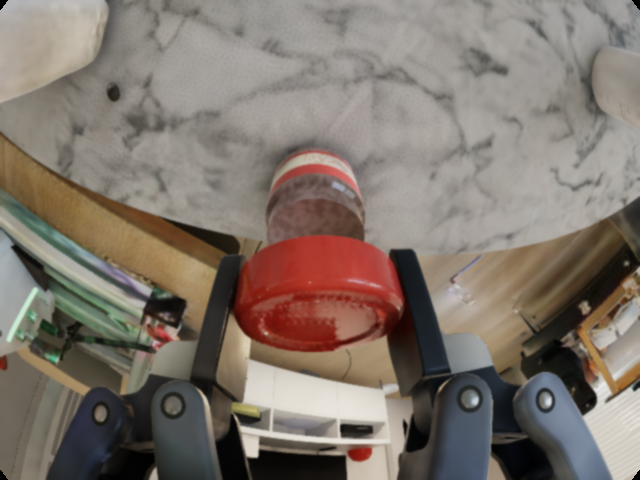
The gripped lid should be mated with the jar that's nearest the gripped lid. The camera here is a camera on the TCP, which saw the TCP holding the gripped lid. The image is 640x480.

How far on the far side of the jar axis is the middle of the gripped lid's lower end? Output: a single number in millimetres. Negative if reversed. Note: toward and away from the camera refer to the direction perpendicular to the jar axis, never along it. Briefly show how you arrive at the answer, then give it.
Leading end at (317, 286), jar at (315, 241)
Gap along the axis ≈ 34.5 mm
Pushed straight on, it lands at (316, 216)
Its miss has a component of 24.3 px closer to the camera
Scale that way ≈ 2.05 px/mm
Offset = 24.3 / 2.05 = 11.9 mm
Answer: -11.9

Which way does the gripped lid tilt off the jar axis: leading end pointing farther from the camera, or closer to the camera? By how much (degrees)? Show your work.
Leading end at (317, 286)
10 mm back along its center line: (319, 319)
If it were straight, that would be at (318, 315)
The difference has a component of 3.9 px farther from the camera
At about 2.16 px/mm, that's 3.9 / 2.16 = 1.8 mm
Its tail end leans asin(1.8 / 10) = 10° that way, so its leading end points closer to the camera
Answer: Closer, 10 degrees
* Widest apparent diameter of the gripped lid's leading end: 156 px
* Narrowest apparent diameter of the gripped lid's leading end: 83 px
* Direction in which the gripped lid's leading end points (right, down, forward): [-0.04, -0.76, 0.65]
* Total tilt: 10 degrees
